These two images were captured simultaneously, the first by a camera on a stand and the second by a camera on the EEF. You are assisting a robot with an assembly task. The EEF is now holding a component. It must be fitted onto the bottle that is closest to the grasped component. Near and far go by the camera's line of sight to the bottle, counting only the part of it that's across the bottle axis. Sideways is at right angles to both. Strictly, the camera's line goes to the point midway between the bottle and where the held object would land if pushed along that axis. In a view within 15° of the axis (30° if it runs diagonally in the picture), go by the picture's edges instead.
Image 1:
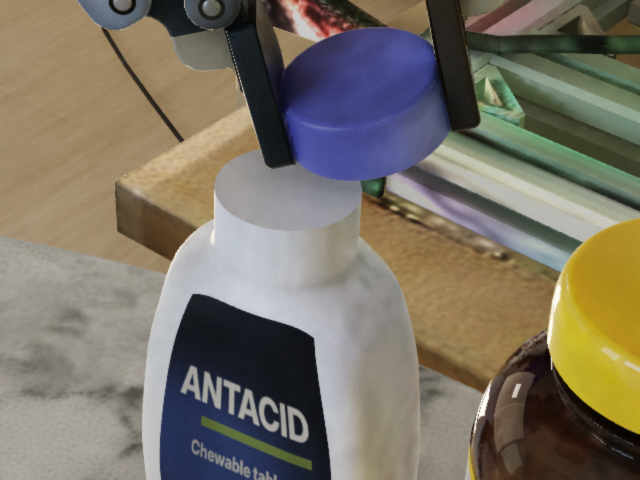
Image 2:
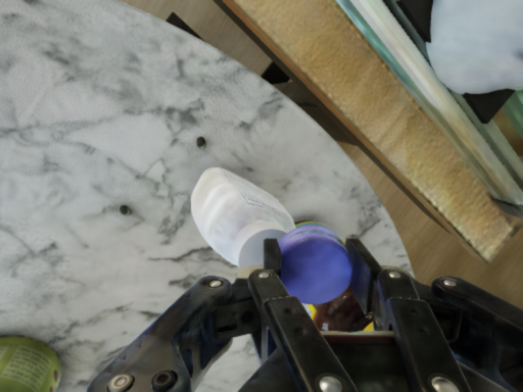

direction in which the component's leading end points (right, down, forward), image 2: [-0.01, -0.38, 0.93]
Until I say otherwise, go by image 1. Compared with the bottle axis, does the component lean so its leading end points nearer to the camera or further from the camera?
further
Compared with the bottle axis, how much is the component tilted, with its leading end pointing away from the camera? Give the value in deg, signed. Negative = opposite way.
6.5
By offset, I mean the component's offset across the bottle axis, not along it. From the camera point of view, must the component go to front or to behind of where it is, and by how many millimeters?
To front, 6 mm
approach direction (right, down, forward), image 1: [-0.04, 0.81, 0.58]
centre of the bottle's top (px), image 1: x=288, y=186
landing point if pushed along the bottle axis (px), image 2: x=299, y=246
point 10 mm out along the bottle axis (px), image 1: x=289, y=150
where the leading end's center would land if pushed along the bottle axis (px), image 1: x=367, y=177
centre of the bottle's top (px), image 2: x=268, y=258
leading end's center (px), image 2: x=310, y=257
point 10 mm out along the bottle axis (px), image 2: x=274, y=266
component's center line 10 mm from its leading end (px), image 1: x=361, y=92
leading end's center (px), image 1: x=370, y=126
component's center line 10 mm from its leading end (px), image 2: x=313, y=268
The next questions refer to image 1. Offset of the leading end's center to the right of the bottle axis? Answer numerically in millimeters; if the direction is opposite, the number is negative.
19
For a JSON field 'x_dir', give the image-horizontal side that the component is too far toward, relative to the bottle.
right
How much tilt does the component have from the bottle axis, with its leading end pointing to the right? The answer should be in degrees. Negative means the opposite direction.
14.7
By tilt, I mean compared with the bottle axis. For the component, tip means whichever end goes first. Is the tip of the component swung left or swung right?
It's swung right.
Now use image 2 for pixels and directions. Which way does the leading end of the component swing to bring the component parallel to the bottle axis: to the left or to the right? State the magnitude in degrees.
15.6° left
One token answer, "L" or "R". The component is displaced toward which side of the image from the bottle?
R
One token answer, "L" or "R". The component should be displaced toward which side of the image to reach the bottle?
L
